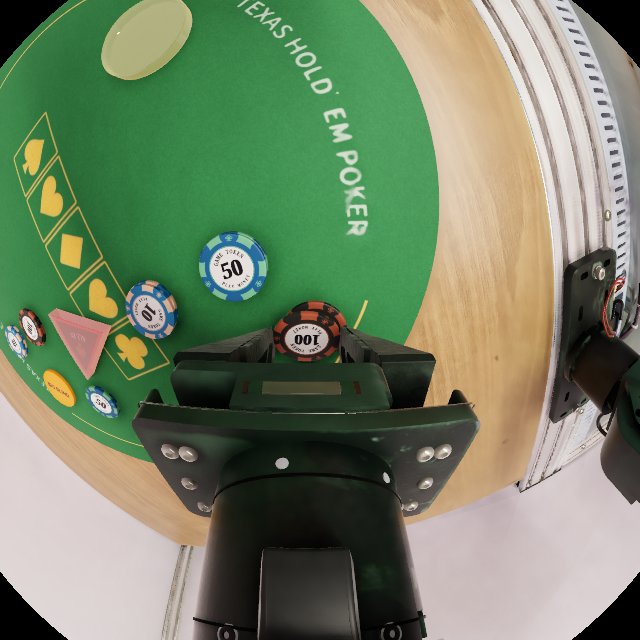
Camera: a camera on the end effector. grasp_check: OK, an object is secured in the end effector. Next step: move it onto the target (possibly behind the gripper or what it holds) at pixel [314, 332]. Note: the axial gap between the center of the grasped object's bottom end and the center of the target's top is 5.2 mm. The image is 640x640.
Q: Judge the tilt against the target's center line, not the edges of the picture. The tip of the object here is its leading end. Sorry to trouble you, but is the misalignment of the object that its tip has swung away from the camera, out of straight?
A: No
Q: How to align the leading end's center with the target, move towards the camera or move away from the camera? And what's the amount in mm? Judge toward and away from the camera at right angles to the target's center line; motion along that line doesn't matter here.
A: Away, 0.1 mm
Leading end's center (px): (306, 336)
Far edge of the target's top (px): (313, 358)
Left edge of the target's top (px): (281, 331)
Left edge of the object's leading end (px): (273, 335)
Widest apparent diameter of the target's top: 65 px
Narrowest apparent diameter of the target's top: 56 px
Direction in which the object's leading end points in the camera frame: [-0.03, -0.66, 0.75]
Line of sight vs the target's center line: 30 deg
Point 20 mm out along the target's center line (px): (314, 350)
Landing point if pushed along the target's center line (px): (306, 331)
